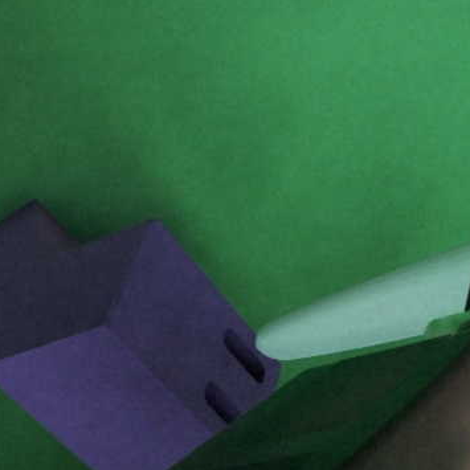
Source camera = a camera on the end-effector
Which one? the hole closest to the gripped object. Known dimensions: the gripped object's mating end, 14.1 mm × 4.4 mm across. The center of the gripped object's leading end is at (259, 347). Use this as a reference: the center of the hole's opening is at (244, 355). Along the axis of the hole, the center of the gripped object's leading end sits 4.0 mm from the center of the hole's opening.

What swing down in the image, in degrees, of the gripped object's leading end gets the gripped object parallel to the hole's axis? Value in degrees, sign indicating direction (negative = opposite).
0
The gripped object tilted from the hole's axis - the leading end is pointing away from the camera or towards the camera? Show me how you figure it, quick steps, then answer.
If it were straight, the gripped object would be seen about 58° from end-on
It's seen about 49° from end-on
Its tail end leans 58 - 49 = 9° towards the camera, so its leading end points away from the camera
Final answer: away
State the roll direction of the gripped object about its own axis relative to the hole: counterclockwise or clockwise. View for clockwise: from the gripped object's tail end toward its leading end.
counterclockwise
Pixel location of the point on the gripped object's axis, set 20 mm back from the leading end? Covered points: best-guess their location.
(336, 324)
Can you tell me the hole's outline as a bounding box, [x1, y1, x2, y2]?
[223, 327, 264, 383]
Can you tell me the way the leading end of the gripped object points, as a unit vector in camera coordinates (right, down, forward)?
[-0.82, 0.29, 0.49]
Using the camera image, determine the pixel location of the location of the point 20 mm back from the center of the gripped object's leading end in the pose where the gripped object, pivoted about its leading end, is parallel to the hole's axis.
(344, 321)
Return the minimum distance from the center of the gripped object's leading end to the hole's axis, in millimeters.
0.8
